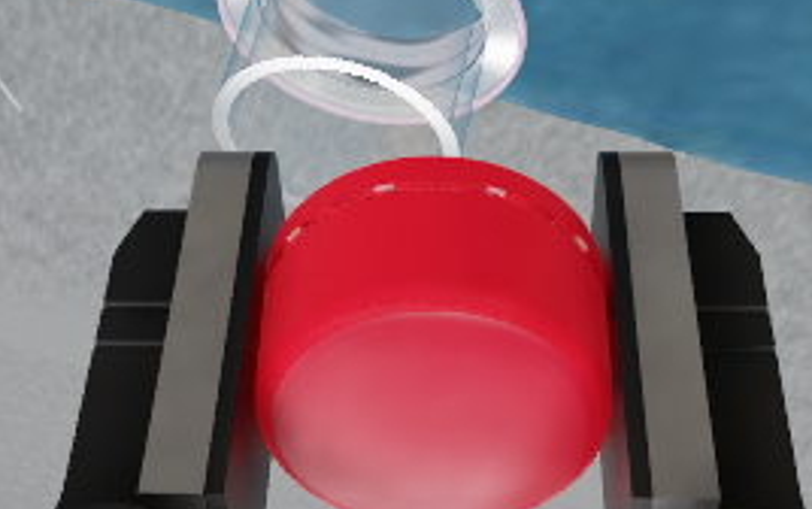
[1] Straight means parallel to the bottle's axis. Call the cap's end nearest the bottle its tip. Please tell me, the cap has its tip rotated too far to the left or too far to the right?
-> Too far to the left.
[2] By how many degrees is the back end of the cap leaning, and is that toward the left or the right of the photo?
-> 7.5°, toward the right.
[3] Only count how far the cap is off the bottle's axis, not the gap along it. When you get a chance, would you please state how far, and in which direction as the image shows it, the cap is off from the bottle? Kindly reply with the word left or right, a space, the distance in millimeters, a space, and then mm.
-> right 12 mm
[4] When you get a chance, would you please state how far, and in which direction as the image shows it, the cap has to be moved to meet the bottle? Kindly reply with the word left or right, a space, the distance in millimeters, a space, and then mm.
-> left 12 mm
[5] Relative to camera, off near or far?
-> Near
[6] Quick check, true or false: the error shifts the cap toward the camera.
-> True
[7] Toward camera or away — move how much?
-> 2 mm away from the camera.
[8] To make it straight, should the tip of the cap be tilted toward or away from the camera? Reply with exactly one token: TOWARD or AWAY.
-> TOWARD
